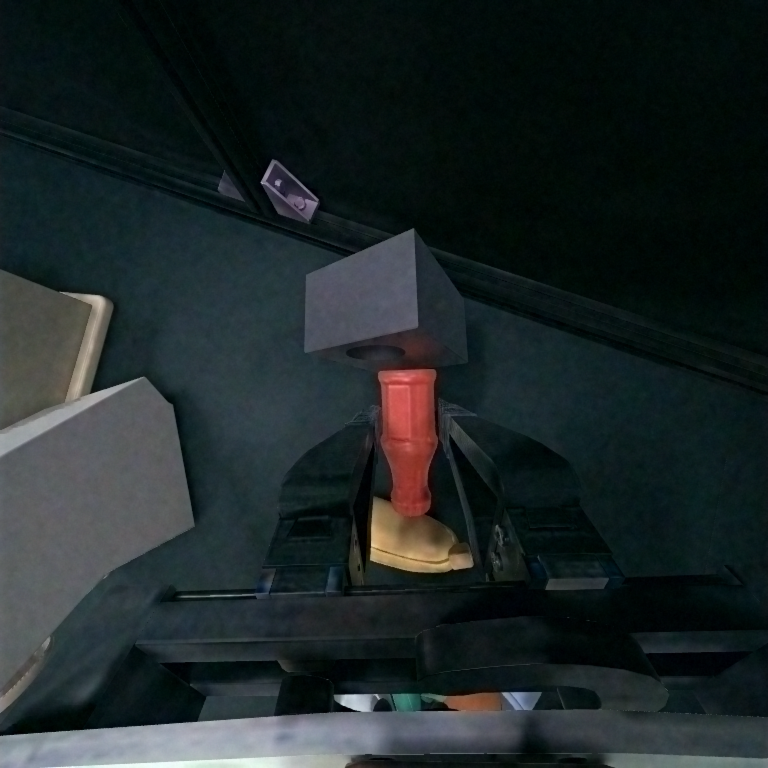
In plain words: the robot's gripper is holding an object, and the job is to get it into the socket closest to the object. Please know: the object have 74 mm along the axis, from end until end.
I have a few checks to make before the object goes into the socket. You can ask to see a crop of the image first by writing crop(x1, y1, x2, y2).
crop(300, 270, 600, 570)
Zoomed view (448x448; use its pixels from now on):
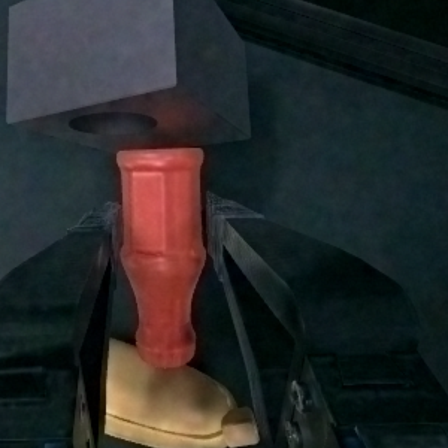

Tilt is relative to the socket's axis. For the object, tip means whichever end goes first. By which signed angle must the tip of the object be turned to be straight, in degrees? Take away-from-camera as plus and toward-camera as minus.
+12°

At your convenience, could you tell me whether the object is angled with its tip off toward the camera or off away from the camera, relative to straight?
Toward

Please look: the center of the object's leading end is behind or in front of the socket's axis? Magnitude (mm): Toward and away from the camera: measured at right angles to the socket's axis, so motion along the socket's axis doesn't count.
in front, 0.4 mm

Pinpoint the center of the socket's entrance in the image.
(113, 124)

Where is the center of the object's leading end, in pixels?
(159, 149)

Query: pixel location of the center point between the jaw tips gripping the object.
(160, 207)

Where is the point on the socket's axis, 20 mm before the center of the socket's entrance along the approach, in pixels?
(114, 180)

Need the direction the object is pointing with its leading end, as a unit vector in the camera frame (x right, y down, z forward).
[-0.04, -1.00, -0.05]

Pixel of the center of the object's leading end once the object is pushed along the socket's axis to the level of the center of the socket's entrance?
(158, 122)
